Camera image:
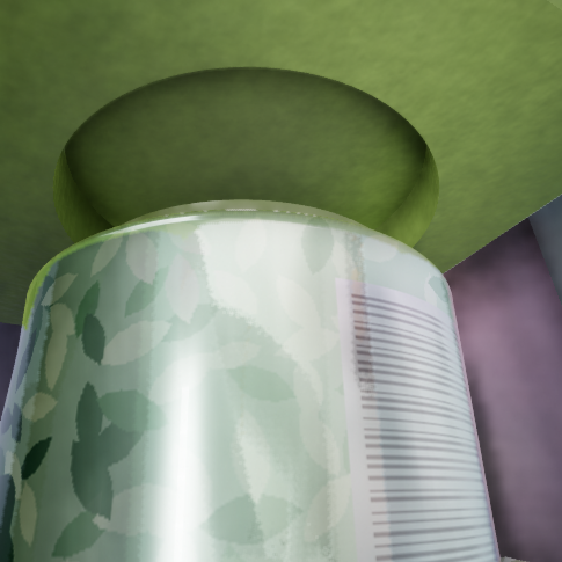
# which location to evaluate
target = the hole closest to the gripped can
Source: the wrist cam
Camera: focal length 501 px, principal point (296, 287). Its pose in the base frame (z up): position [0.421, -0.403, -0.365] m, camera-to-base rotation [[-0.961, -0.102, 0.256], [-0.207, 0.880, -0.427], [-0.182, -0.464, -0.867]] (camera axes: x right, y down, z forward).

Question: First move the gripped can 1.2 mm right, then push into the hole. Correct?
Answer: No. Swing the gripped can's back end 4 deg closer to the camera, pivoting on its leading end. Then make that move, and guide it straight in.
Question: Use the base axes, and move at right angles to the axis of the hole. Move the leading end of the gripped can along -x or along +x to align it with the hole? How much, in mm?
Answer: -x, 1.1 mm
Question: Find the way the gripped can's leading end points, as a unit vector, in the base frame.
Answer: [0.24, -0.97, 0.07]
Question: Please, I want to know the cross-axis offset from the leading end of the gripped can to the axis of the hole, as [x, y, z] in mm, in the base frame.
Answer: [-1.1, -0.3, -0.4]
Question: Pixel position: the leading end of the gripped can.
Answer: (247, 282)
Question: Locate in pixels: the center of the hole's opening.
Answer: (253, 225)
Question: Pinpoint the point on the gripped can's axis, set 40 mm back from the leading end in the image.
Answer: (247, 543)
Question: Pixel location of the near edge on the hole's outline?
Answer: (250, 66)
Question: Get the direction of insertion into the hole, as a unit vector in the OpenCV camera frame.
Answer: [-0.07, -0.87, 0.48]
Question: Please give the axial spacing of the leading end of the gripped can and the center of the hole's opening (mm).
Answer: 11.9 mm
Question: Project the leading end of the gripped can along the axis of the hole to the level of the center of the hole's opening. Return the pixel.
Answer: (246, 225)
